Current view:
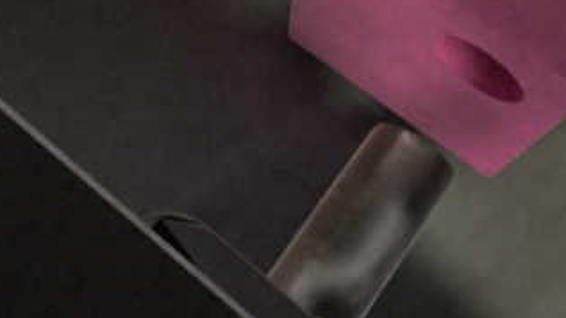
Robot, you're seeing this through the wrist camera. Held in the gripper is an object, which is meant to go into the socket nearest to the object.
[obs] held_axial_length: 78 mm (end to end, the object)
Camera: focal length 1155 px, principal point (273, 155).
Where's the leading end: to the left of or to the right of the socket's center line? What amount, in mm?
left, 0.2 mm
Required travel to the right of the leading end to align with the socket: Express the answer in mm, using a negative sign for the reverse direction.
+0.2
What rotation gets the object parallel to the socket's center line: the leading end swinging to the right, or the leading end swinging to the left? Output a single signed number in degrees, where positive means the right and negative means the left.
+1
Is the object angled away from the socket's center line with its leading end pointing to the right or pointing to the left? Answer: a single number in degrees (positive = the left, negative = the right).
+1
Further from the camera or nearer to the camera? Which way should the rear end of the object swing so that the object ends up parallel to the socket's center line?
further
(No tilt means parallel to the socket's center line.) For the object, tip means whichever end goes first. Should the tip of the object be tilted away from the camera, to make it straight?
No
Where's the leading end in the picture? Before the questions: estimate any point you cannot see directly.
(414, 153)
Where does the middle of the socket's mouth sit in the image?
(476, 68)
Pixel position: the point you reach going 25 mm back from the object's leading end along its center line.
(329, 273)
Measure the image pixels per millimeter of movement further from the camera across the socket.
1.9
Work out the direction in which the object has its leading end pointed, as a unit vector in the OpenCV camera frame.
[0.57, -0.76, 0.32]
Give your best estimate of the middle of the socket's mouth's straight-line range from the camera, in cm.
19.6 cm
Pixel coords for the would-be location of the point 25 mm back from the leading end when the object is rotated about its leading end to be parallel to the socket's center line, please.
(325, 276)
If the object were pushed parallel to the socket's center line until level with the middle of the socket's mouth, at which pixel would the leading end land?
(475, 67)
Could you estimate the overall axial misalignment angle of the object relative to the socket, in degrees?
10°
